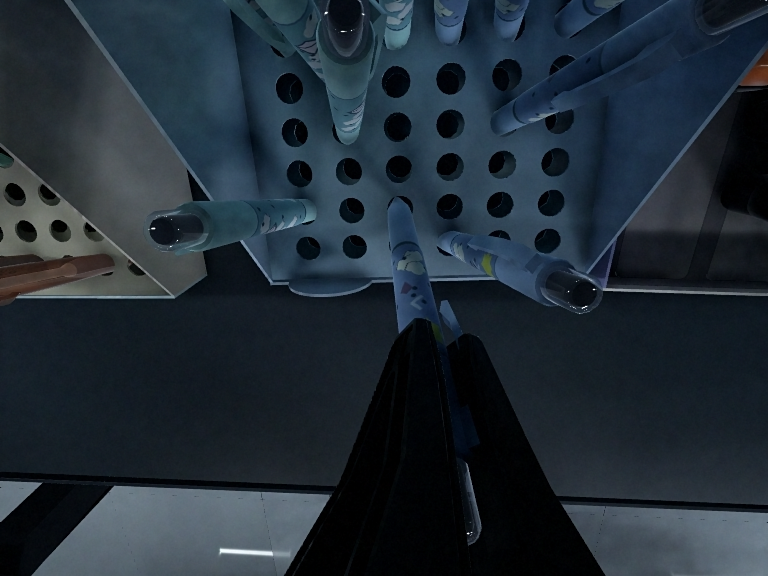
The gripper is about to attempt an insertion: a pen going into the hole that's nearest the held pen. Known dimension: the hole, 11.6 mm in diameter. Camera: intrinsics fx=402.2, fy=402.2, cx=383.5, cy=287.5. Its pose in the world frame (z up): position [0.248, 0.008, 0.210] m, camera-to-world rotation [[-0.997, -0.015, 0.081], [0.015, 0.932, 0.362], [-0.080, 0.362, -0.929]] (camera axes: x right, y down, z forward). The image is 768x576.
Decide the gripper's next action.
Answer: Tilt the pen's rear end 7° to the left and 13° toward the top of the picture, pivoting on its leading end. Shift the pen 4.5 mm toward the bottom of the picture. Then slide it straight in.
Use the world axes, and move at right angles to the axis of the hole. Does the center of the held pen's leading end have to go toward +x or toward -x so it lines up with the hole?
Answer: -x
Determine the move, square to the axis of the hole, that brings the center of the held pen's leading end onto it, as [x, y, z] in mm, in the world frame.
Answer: [-1.6, 4.6, 0.0]
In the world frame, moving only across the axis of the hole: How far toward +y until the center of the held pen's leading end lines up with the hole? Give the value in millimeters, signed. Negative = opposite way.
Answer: +4.6
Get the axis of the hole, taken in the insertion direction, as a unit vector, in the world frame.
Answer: [0.00, 0.00, -1.00]
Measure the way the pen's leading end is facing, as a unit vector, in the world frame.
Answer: [0.12, -0.23, -0.97]
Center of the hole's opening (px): (400, 208)
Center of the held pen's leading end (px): (396, 199)
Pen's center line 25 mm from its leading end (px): (401, 223)
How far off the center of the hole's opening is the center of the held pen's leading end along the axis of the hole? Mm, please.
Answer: Can't tell exactly from nearly end-on: about 0 to 8 mm. A side view would settle it.
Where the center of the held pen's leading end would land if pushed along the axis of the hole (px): (396, 198)
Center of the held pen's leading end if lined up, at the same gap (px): (400, 209)
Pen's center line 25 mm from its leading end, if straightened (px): (393, 209)
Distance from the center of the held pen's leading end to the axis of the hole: 4.8 mm
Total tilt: 15°
